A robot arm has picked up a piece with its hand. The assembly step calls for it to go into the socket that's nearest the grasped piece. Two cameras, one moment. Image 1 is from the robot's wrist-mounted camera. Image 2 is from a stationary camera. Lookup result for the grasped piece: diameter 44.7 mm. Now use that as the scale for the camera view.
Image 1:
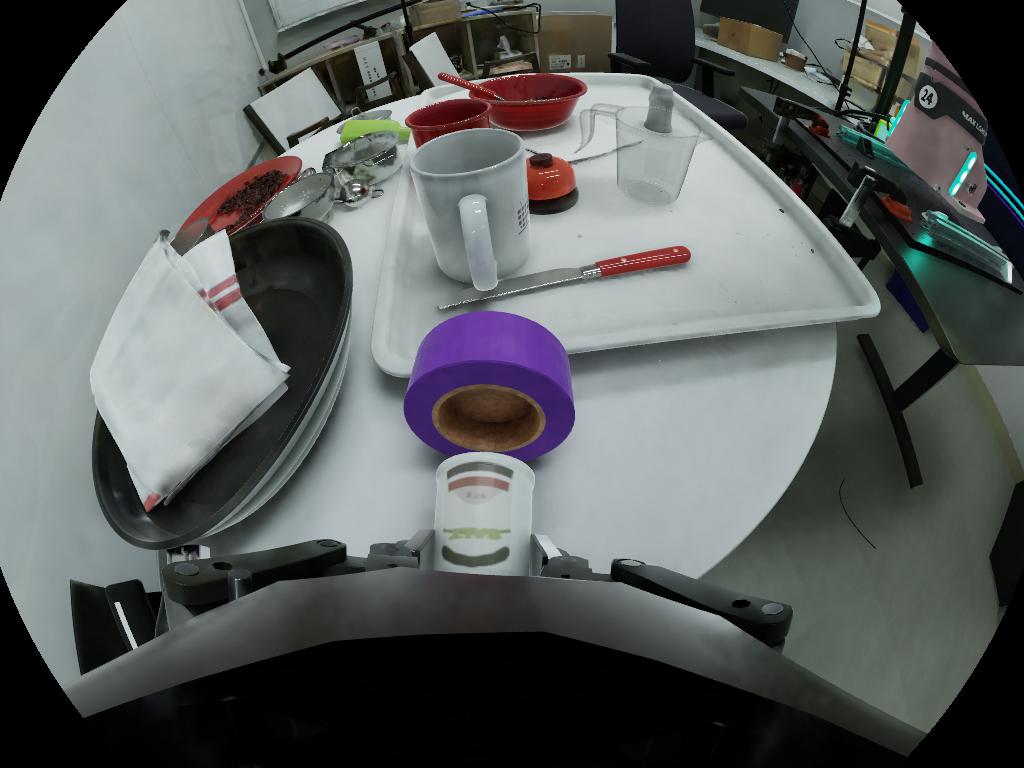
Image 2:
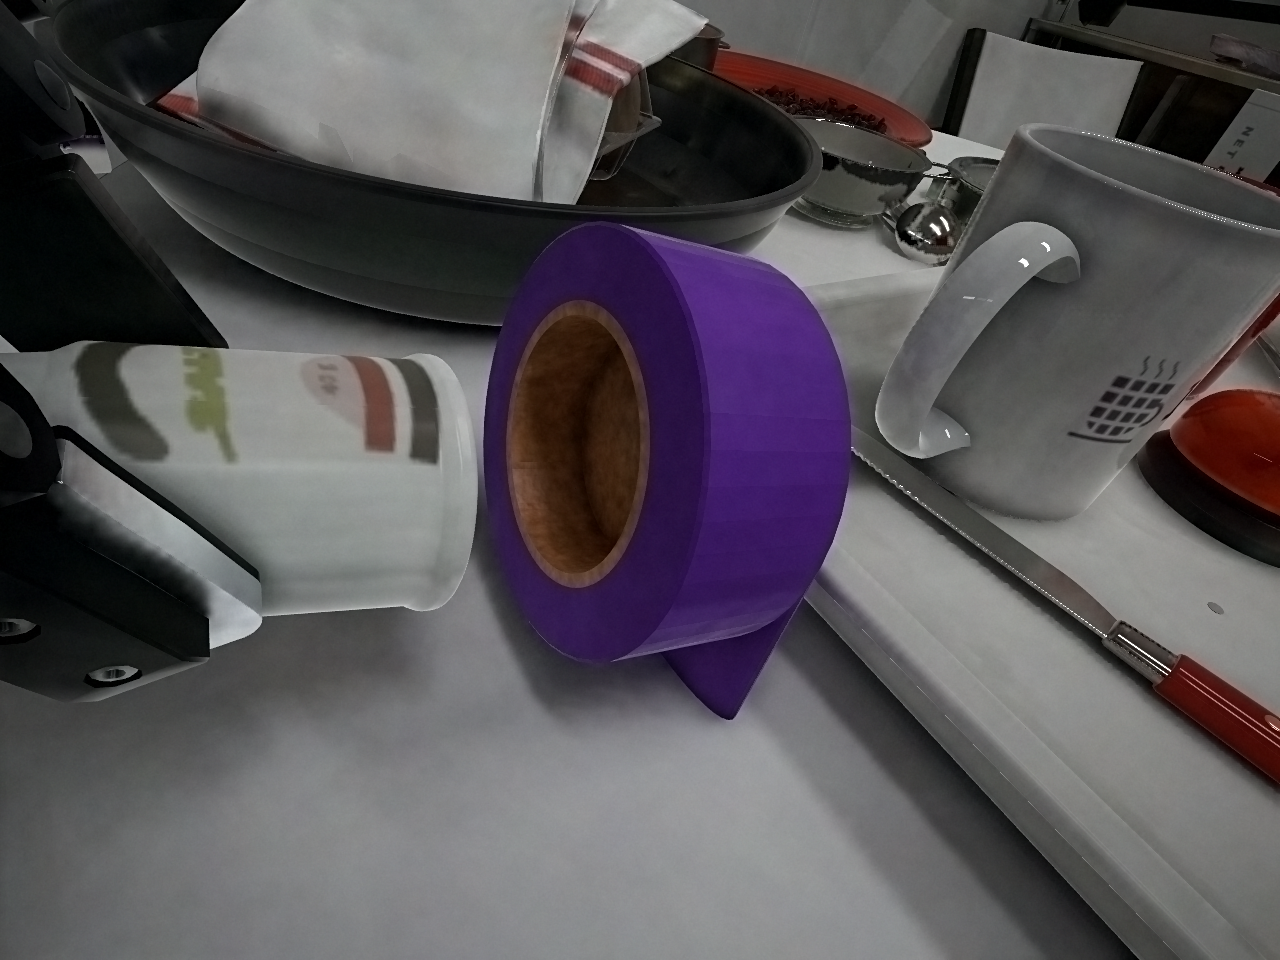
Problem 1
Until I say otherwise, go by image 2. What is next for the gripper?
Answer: Move the piece 6.8 mm up in the image and 7.4 mm closer to the camera. Then push it straight in.

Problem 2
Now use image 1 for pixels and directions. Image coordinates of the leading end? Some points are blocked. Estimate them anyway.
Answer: x=485, y=476

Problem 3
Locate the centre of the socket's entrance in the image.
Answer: x=488, y=422

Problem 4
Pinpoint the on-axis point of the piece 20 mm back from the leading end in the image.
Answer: x=483, y=517

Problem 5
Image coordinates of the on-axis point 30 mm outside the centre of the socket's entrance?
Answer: x=484, y=479

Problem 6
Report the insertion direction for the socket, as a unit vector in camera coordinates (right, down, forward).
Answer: [0.02, -0.74, 0.67]

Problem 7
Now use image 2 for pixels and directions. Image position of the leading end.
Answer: x=429, y=482

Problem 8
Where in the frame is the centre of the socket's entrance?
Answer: x=565, y=445

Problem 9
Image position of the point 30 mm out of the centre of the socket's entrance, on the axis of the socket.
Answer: x=404, y=441

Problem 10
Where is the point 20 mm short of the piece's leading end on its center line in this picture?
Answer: x=306, y=483

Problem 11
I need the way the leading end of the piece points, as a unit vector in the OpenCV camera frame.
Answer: [0.80, -0.01, 0.60]

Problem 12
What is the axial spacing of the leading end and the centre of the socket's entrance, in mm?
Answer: 23.4

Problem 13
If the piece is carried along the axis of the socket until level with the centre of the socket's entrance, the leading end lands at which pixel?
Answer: x=547, y=480

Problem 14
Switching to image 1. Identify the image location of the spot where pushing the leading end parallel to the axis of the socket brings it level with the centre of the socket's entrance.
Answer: x=488, y=434
